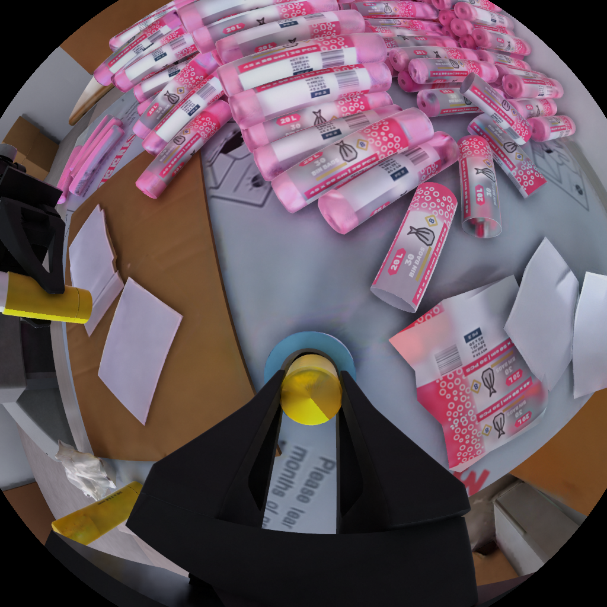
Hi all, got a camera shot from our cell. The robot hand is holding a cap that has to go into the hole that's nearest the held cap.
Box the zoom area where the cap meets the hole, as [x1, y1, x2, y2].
[270, 320, 380, 430]
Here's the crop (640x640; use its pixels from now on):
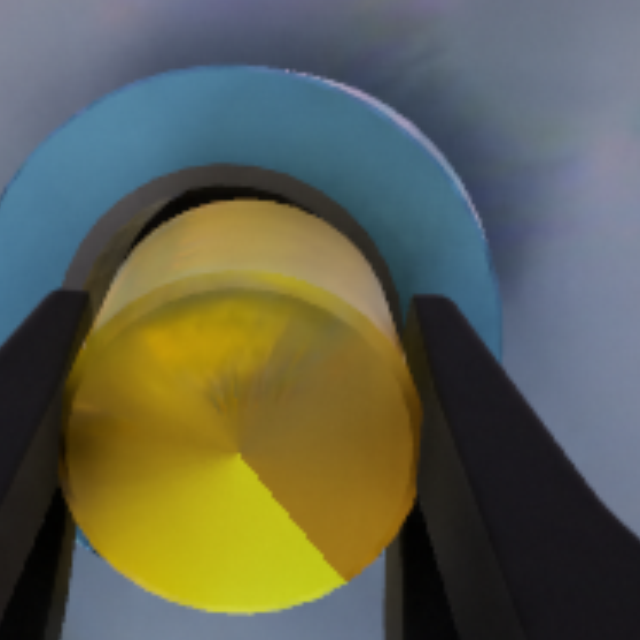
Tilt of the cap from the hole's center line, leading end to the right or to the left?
left
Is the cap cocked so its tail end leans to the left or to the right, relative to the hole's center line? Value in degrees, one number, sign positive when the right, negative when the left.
+7
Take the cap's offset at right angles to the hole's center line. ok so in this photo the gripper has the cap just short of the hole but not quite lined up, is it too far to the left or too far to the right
too far to the right
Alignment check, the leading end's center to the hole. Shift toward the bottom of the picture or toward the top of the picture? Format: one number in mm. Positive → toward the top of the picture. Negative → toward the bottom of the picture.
-0.1
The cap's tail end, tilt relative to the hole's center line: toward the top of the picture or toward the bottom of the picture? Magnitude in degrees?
down, 6°
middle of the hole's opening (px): [226, 339]
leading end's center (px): [245, 342]
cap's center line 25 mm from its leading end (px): [240, 435]
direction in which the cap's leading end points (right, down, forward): [0.05, 0.04, 1.00]
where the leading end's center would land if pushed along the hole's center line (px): [249, 338]
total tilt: 9°
